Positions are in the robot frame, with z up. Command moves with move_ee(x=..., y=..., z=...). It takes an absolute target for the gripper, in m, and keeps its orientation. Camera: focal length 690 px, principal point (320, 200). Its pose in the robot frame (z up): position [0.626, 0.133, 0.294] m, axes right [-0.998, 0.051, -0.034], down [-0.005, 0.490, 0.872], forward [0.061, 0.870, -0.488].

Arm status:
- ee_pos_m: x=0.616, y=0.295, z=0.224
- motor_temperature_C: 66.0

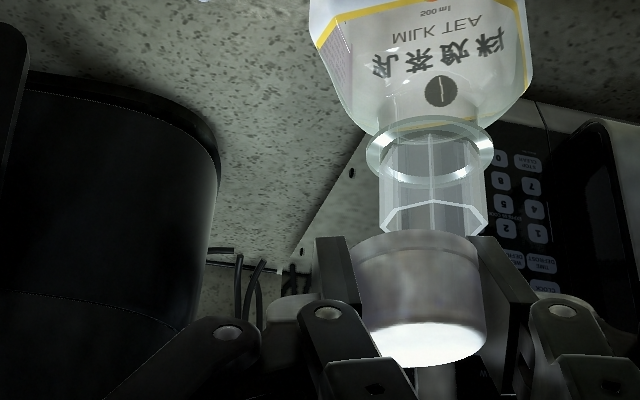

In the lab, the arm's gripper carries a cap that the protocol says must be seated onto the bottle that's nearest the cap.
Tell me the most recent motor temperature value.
66.0 C
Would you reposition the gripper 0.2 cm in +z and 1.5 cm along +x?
move_ee(x=0.631, y=0.295, z=0.226)
